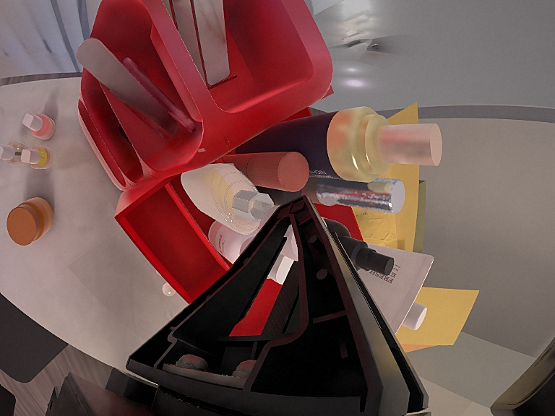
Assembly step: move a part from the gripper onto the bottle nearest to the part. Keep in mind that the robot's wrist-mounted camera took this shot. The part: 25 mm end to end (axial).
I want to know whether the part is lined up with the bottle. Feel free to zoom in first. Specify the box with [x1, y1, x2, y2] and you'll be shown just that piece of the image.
[210, 180, 310, 280]
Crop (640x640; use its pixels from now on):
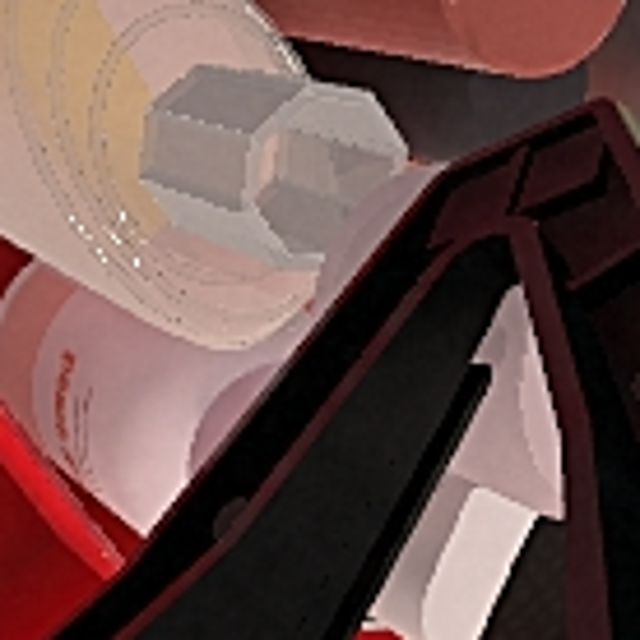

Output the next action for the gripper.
Tilt the part's rear end 2° further from the camera, pivoting on its leading end. Shift the part 6.5 mm toward the top of the picture. Then push it straight on.

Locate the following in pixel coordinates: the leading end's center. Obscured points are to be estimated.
(437, 305)

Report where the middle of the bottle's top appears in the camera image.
(326, 180)

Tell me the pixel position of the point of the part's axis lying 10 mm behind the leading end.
(518, 330)

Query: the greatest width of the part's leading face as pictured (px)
284 px

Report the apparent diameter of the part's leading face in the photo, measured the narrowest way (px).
232 px

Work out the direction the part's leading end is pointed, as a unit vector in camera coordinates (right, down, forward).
[-0.55, -0.11, 0.83]

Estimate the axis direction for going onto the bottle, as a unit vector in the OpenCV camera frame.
[-0.57, -0.15, 0.80]

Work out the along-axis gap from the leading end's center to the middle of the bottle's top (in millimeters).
18.9 mm

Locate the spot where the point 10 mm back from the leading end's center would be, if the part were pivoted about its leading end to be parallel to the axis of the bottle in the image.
(522, 336)

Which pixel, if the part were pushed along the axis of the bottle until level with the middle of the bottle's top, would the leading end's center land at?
(306, 255)
